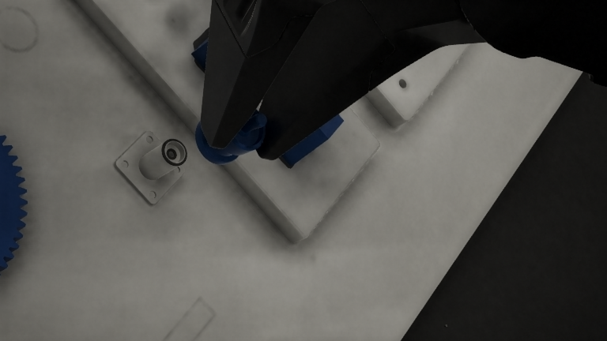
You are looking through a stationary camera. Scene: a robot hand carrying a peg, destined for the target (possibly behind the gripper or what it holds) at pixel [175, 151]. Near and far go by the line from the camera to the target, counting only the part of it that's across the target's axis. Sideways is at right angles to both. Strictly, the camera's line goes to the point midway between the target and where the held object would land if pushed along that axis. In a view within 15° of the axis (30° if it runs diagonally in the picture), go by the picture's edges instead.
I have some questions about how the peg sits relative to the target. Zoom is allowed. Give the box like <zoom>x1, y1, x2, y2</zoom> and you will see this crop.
<zoom>110, 80, 280, 250</zoom>
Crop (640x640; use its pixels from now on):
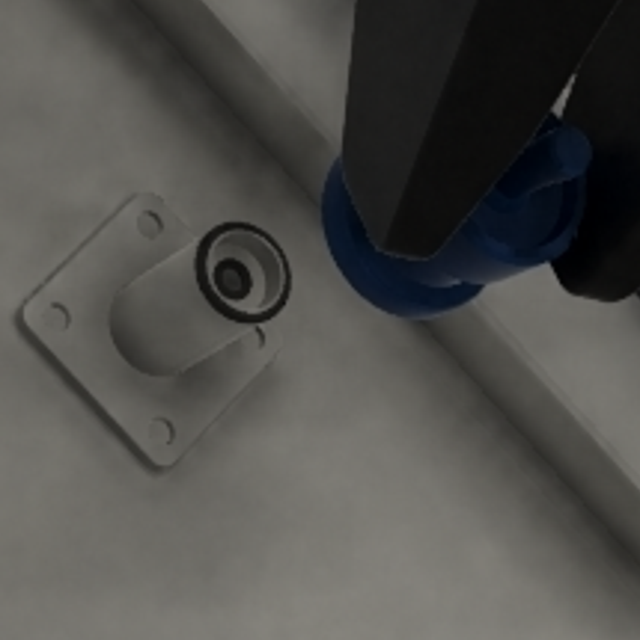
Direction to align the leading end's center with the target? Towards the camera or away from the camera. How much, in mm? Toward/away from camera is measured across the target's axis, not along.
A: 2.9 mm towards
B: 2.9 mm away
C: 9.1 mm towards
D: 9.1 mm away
B
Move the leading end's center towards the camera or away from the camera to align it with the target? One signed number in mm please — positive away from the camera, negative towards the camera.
2.9
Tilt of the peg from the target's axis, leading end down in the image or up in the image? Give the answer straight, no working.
up
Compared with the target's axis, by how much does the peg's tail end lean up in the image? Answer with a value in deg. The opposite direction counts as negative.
-4.3
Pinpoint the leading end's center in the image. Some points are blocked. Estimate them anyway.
(400, 226)
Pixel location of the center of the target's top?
(246, 271)
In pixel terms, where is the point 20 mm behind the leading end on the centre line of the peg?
(557, 156)
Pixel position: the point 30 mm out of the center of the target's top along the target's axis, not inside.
(440, 150)
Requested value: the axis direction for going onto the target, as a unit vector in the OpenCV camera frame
[-0.56, 0.28, 0.78]
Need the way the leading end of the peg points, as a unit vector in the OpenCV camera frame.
[-0.60, 0.22, 0.77]
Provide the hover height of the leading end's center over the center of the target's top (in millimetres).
24.9 mm
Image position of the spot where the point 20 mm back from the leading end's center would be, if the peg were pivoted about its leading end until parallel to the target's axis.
(543, 139)
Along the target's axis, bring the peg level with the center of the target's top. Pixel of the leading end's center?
(240, 322)
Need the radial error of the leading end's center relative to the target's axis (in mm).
4.3 mm
